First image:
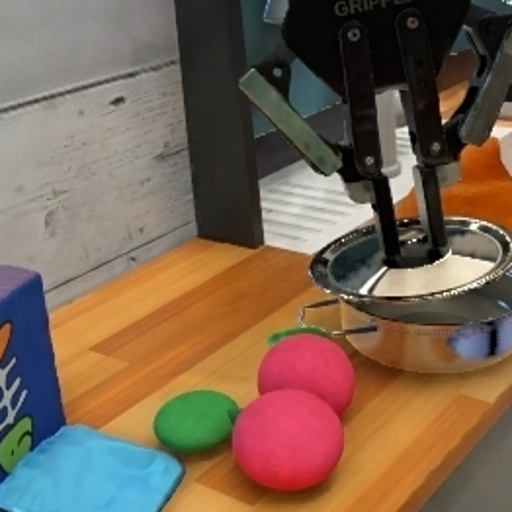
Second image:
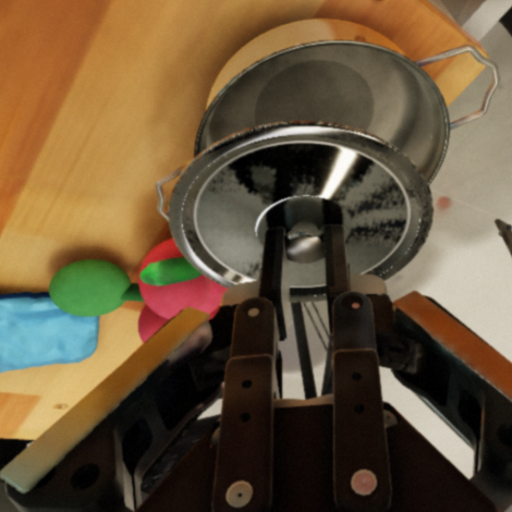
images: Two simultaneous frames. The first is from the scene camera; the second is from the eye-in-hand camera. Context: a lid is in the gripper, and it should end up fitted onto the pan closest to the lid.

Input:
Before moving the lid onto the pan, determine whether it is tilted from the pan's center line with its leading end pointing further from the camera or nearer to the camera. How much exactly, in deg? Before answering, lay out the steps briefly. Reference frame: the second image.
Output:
Leading end at (304, 223)
10 mm back along its center line: (305, 243)
If it were straight, that would be at (308, 242)
The difference has a component of 0.4 px nearer to the camera
At about 1.73 px/mm, that's 0.4 / 1.73 = 0.2 mm
Its rear end leans asin(0.2 / 10) = 1° that way, so its leading end points further from the camera
Final answer: Further, 1 deg
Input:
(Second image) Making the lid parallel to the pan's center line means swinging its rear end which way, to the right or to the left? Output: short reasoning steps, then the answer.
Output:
Leading end at (304, 223)
10 mm back along its center line: (305, 243)
If it were straight, that would be at (308, 242)
The difference has a component of 3.4 px to the left
At about 2.71 px/mm, that's 3.4 / 2.71 = 1.3 mm
Its rear end leans asin(1.3 / 10) = 7° that way, so its leading end points to the right
Final answer: Right
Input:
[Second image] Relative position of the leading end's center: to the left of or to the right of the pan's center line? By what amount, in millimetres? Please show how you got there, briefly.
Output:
Leading end at (304, 223), pan at (327, 159)
Gap along the axis ≈ 17.9 mm
Pushed straight on, it lands at (298, 191)
Its miss has a component of 36.2 px to the left
Scale that way ≈ 2.52 px/mm
Offset = 36.2 / 2.52 = 14.4 mm
Final answer: Left, 14.4 mm
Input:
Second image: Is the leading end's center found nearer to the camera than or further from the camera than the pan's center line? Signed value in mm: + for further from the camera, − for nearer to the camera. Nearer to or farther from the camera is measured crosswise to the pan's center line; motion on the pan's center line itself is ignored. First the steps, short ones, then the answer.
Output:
The second image: leading end at (304, 223), pan at (327, 159)
The first image: leading end at (413, 259), pan at (432, 280)
Let g be the gap along the axis, d the offset away from the second image's camera, and s the offset to the right in the second image
s ≈ -14.4 mm
In the second image it looks 21.3 mm out along the axis: 0.66 g + 0.75 d + 0.04 s = 21.3
In the first image it looks 9.3 mm out along the axis: 0.91 g - 0.38 d + 0.13 s = 9.3
Solving: g = 17.9 mm, d = 13.4 mm
Final answer: 13.4
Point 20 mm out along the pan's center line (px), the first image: (433, 242)
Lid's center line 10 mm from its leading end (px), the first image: (410, 240)
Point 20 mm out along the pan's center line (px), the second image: (337, 194)
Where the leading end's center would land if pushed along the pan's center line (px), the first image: (412, 294)
